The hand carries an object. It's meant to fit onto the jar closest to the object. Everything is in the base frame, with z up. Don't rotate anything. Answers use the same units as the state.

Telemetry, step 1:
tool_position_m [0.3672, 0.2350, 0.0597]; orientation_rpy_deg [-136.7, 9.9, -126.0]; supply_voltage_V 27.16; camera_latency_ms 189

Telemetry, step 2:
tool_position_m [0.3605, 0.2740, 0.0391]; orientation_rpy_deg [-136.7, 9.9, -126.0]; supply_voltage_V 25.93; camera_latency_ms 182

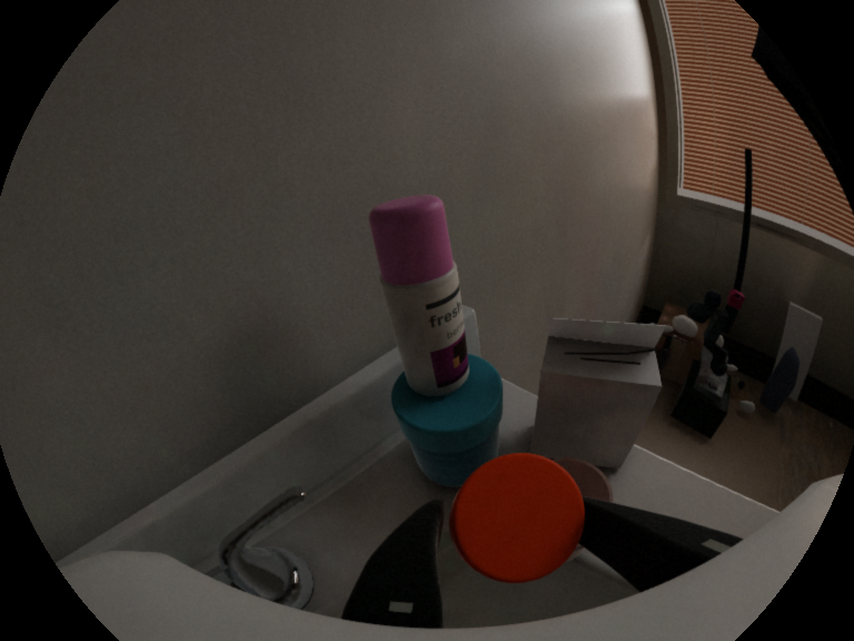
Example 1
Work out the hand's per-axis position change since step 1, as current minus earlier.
[-0.0067, 0.0390, -0.0206]

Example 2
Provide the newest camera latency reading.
182 ms

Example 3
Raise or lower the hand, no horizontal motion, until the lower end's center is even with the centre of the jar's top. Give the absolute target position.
[0.3605, 0.2740, 0.0205]

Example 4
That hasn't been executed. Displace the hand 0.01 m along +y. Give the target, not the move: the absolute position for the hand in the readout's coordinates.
[0.3605, 0.2840, 0.0391]
